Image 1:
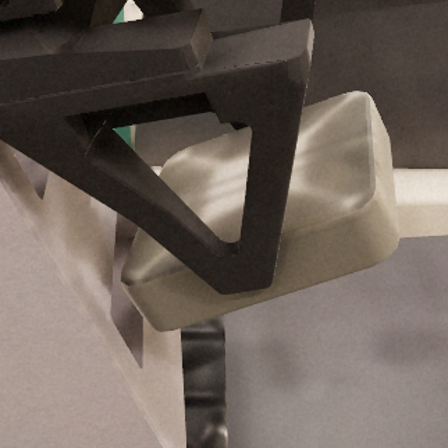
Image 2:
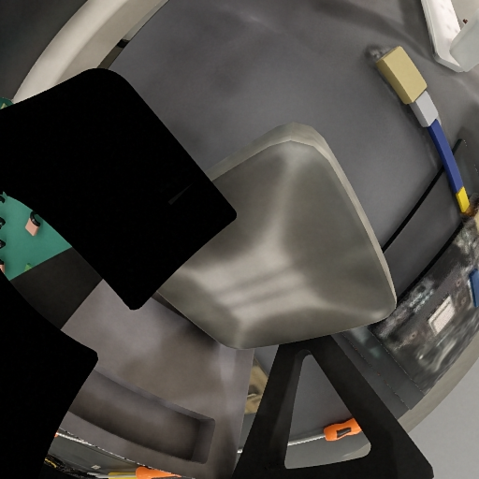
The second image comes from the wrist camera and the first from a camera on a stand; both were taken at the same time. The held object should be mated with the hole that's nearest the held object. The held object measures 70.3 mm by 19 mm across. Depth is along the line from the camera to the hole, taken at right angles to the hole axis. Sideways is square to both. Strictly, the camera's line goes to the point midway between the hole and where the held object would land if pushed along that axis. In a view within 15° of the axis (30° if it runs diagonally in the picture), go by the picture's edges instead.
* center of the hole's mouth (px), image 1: (129, 269)
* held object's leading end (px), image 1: (156, 237)
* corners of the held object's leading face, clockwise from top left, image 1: (162, 159), (189, 202), (147, 331), (113, 283)
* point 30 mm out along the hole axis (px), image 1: (221, 232)
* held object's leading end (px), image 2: (184, 293)
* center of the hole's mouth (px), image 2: (178, 293)
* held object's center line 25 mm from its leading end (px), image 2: (229, 278)
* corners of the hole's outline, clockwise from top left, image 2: (126, 235), (239, 313), (232, 346), (103, 263)
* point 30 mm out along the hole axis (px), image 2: (213, 260)
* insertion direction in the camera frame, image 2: [-0.63, 0.57, 0.53]
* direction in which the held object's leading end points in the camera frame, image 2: [-0.78, 0.36, 0.52]
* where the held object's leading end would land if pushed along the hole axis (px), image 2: (172, 303)
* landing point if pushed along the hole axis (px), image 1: (119, 252)

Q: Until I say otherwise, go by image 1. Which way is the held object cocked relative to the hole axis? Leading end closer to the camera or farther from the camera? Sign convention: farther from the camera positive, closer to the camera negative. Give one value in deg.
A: 15

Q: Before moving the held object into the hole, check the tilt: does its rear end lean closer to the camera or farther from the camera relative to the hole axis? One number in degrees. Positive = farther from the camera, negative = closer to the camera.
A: -15

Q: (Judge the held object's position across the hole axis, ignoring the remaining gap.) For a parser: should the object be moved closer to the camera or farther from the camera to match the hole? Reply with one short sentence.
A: It should be moved farther from the camera.

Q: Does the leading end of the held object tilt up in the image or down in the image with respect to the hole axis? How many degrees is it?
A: 3 deg up

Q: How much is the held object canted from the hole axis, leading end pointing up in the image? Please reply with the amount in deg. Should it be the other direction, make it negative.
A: 3

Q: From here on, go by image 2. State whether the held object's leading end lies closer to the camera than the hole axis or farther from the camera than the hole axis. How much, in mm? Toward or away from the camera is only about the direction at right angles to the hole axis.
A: 6.6 mm closer

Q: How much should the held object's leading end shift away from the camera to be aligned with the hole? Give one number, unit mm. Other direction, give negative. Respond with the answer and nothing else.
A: 6.6
